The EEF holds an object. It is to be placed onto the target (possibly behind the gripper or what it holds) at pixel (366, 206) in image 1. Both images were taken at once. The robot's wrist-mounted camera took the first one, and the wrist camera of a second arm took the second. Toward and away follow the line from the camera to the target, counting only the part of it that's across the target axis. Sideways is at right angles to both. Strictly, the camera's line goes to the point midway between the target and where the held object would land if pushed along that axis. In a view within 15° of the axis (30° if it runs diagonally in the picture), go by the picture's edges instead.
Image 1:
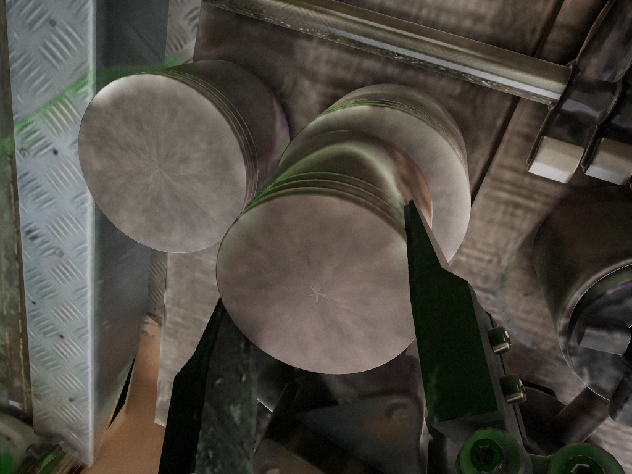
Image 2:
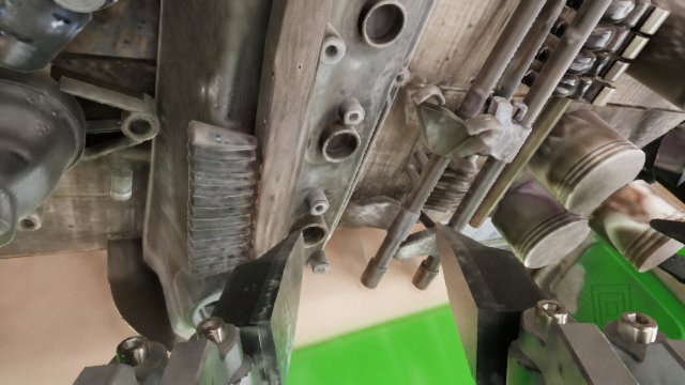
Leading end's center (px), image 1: (349, 208)
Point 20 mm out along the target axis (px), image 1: (358, 226)
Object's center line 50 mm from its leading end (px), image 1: (318, 289)
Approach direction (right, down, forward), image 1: [0.24, -0.40, 0.89]
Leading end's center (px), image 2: (615, 204)
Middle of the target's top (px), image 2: (605, 183)
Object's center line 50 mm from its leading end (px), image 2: (667, 247)
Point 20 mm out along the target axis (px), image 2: (622, 199)
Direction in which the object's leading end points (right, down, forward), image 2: [-0.42, -0.66, 0.62]
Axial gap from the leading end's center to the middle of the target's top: 20.4 mm
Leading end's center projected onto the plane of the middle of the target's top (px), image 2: (598, 188)
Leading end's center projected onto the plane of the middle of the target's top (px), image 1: (359, 190)
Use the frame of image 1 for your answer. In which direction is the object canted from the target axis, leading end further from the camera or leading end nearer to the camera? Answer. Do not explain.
Nearer
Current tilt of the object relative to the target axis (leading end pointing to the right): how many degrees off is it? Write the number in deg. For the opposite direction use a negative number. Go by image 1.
-3
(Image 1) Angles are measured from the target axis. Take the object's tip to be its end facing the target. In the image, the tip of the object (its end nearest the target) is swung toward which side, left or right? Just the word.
left
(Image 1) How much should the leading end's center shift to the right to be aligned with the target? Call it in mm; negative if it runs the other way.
5.3
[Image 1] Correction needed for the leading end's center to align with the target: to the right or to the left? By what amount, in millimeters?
Right, 5.3 mm
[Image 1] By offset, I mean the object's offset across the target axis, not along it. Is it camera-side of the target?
Yes.
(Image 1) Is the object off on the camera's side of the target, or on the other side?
the camera's side
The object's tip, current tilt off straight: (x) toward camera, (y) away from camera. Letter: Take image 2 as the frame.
x
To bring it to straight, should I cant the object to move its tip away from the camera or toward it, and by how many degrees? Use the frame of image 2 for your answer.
Tip away from the camera, 3°
